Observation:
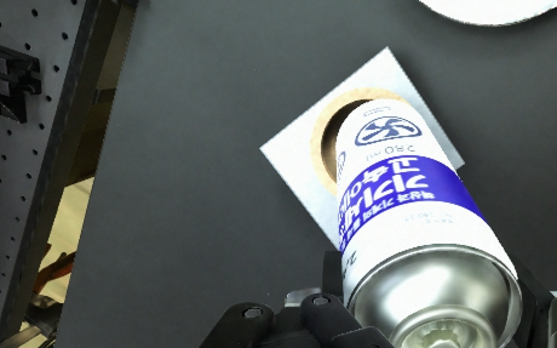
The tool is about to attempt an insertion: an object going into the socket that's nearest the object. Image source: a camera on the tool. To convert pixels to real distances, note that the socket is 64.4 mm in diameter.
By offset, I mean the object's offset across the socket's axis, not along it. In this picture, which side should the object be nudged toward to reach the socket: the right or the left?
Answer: It should be nudged toward the left.
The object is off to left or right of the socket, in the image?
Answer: Right
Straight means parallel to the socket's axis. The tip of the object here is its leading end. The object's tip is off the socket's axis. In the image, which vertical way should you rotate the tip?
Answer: Down
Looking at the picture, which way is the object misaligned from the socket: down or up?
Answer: Up
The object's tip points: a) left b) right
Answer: a
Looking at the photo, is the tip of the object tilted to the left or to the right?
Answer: To the left.
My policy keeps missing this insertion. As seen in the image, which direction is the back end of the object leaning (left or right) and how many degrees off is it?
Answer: Right, 2 degrees
